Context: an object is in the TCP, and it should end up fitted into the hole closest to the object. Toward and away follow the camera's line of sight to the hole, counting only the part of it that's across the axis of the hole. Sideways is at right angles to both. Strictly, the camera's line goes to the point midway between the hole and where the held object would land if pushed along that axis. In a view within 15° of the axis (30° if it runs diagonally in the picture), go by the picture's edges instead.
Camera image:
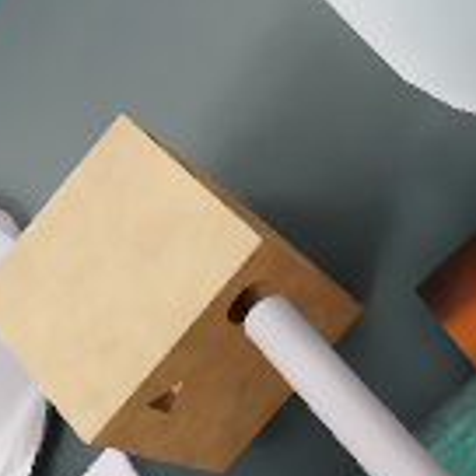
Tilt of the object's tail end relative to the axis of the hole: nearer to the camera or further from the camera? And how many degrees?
2 deg nearer

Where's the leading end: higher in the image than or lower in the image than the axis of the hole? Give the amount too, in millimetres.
0.4 mm higher

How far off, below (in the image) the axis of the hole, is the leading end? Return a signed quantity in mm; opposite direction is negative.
-0.4

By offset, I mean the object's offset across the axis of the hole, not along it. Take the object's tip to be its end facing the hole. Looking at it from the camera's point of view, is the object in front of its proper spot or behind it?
front

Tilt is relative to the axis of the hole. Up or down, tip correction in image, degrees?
Down 5°

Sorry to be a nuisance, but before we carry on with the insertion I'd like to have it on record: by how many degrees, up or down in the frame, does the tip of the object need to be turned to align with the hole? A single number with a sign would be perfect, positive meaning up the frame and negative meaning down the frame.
-5°
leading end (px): (263, 312)
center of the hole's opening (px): (249, 302)
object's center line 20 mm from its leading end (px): (327, 384)
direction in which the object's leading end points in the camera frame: [-0.56, -0.51, 0.64]
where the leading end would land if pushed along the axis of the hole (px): (236, 287)
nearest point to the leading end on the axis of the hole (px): (276, 327)
